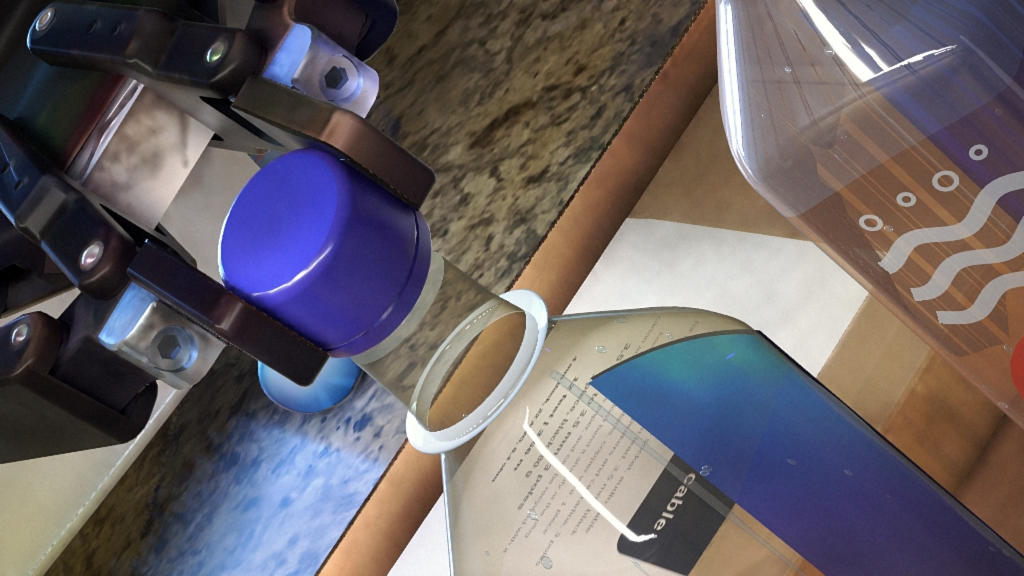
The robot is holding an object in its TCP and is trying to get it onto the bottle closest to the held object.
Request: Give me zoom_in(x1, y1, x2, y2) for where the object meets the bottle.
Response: zoom_in(200, 90, 540, 430)
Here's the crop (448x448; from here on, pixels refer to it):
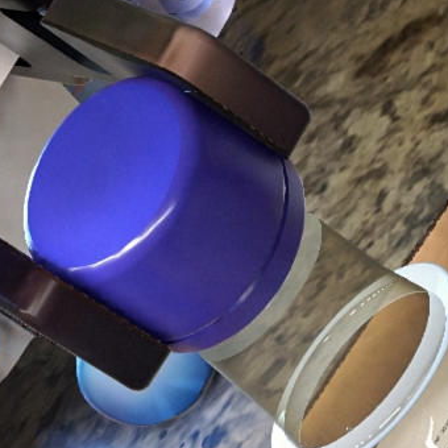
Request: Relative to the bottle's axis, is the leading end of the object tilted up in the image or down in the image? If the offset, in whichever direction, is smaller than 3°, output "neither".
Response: up
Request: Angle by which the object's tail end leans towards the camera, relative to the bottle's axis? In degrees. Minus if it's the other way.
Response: 19
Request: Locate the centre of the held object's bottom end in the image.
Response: (217, 247)
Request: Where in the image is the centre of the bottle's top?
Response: (258, 286)
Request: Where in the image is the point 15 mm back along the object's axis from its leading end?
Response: (138, 197)
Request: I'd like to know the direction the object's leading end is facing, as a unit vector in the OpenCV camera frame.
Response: [0.60, 0.40, 0.69]
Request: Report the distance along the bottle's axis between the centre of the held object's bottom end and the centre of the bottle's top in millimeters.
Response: 7.7 mm
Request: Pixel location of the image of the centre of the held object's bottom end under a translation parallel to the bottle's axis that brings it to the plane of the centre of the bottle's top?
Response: (261, 282)
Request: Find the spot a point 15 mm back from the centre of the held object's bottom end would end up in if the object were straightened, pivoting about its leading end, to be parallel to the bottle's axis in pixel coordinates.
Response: (129, 176)
